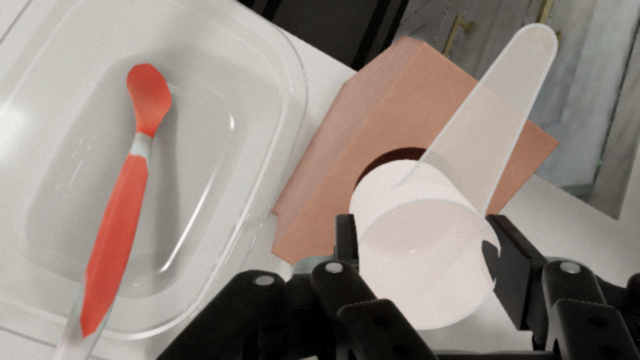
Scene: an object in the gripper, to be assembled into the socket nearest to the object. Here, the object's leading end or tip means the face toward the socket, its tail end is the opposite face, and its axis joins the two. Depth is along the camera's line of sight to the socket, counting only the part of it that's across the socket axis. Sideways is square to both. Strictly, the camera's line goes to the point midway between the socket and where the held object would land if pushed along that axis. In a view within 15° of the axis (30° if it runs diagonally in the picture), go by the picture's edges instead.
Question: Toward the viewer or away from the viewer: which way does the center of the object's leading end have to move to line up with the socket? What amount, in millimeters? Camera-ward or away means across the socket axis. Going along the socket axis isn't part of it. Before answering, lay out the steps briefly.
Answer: Leading end at (401, 208), socket at (408, 201)
Gap along the axis ≈ 3.0 mm
Pushed straight in, it lands at (400, 205)
Its miss has a component of 1.4 px away from the viewer
Scale that way ≈ 2.18 px/mm
Offset = 1.4 / 2.18 = 0.6 mm
Final answer: toward, 0.6 mm
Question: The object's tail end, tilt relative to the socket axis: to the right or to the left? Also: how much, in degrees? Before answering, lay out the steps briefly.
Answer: Leading end at (401, 208)
30 mm back along its center line: (415, 241)
If it were straight, that would be at (415, 241)
The difference has a component of 0.4 px to the left
At about 2.84 px/mm, that's 0.4 / 2.84 = 0.1 mm
Its tail end leans asin(0.1 / 30) = 0° that way
Final answer: 0°
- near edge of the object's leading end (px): (381, 164)
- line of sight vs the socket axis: 24°
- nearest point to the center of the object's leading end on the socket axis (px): (409, 203)
